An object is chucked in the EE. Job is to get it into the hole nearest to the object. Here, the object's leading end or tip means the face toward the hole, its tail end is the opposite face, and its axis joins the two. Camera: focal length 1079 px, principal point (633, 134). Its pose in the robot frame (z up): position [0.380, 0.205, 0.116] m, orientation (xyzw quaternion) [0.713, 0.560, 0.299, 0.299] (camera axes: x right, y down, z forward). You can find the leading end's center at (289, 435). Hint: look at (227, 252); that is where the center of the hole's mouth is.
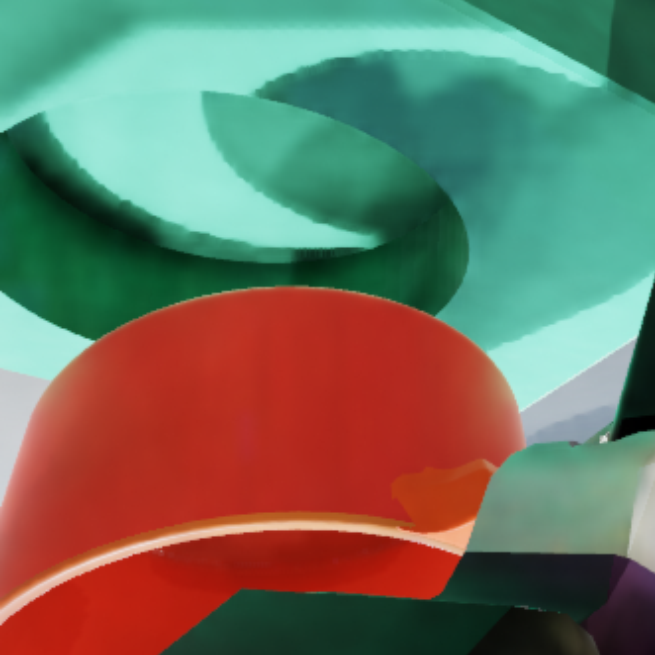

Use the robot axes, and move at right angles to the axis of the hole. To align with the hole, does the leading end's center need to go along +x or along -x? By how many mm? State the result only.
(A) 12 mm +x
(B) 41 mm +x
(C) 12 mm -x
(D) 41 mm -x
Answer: C
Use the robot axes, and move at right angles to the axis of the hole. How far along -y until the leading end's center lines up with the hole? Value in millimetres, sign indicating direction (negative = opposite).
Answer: 6
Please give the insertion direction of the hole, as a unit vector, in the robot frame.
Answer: [0.00, 0.00, -1.00]
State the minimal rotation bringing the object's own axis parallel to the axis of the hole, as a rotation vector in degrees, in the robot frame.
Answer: [8, 9, 0]
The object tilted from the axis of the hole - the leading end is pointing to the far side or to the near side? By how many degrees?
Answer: 12° to the far side
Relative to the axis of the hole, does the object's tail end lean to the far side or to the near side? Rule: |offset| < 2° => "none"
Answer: near side
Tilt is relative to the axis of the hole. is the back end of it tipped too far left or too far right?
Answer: right
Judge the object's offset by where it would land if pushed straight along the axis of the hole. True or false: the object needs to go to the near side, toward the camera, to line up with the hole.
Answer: True
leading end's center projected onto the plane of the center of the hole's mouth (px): (306, 291)
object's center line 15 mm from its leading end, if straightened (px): (275, 550)
